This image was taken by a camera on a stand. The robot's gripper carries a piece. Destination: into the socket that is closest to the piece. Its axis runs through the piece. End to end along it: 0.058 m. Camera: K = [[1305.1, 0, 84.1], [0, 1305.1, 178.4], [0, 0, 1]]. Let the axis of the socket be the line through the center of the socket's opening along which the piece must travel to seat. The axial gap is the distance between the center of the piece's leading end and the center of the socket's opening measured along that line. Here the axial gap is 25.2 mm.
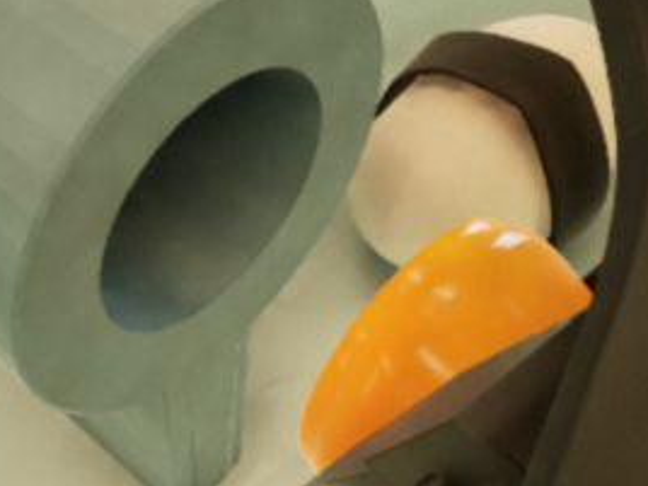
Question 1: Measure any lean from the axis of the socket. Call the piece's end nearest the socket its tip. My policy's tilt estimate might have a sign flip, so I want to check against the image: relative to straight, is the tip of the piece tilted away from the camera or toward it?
The tip is tilted toward the camera.
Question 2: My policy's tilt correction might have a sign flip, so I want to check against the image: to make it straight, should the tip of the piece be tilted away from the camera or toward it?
The tip should be tilted away from the camera.
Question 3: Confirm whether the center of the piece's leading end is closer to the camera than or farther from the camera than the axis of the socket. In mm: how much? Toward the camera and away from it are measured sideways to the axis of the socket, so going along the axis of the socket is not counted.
Closer, 1.5 mm
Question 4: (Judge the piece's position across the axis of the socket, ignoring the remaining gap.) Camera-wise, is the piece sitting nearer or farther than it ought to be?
nearer
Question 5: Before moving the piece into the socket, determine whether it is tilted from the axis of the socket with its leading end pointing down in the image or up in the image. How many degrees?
Up, 2°
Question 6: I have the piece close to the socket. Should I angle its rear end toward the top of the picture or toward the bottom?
Top
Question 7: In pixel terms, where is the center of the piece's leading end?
(390, 332)
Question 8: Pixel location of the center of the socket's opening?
(216, 204)
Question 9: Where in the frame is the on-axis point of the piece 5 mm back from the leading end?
(430, 363)
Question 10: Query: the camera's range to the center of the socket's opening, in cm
14.6 cm
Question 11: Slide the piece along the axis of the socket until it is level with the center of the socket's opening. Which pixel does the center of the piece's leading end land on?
(209, 202)
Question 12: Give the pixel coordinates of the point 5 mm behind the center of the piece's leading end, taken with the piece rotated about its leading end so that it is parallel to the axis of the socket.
(431, 361)
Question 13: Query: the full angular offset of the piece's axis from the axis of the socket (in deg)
3°
